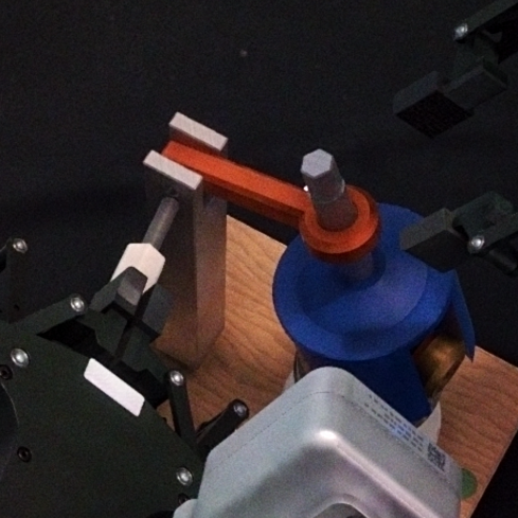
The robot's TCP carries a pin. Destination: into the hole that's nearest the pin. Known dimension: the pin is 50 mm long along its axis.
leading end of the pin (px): (171, 202)
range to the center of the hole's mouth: 62.5 cm
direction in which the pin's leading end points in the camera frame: [0.26, -0.65, 0.72]
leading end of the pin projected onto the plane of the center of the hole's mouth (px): (175, 195)
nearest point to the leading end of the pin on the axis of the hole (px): (164, 196)

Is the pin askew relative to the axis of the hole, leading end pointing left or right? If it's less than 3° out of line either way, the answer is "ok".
left

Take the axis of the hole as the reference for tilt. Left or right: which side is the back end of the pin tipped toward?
Right

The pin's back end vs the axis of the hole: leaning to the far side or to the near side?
near side

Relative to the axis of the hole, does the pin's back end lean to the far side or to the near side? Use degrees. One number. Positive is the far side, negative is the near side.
-25
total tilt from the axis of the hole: 26°
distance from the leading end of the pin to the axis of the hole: 3.2 mm
